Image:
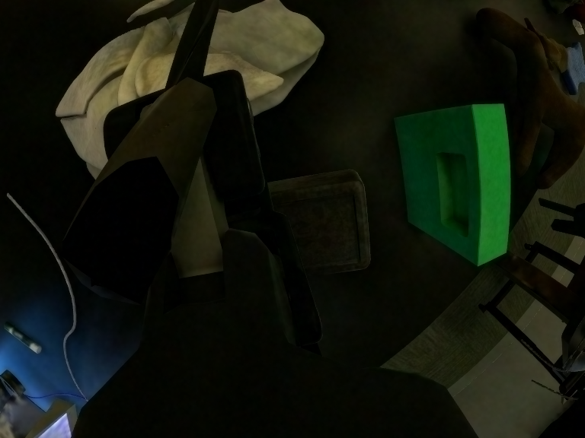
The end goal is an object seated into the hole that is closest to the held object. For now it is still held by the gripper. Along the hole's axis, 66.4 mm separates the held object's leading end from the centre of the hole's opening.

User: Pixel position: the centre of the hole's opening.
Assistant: [452, 193]
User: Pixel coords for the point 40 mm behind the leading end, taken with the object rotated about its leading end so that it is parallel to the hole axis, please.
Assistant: [296, 234]
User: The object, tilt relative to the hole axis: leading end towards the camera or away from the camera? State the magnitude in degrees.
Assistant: towards, 10°
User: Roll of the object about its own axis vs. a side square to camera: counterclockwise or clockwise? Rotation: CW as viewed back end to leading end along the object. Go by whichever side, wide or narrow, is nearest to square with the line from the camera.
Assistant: clockwise
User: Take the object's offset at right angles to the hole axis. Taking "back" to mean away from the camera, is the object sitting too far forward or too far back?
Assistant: too far forward
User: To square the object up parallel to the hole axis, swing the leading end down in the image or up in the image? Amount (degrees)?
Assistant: up, 6°
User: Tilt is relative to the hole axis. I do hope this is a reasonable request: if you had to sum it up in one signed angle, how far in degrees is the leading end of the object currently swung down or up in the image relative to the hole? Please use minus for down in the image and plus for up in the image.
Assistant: -6°
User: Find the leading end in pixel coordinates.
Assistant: [366, 216]
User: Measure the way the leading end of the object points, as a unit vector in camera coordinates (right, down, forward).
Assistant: [0.97, -0.14, -0.18]
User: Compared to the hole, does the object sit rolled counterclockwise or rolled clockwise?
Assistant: clockwise
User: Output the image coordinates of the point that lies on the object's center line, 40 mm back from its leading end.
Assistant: [295, 226]
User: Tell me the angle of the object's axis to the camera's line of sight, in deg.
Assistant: 84°
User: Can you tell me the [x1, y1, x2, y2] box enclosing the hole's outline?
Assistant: [435, 151, 468, 238]
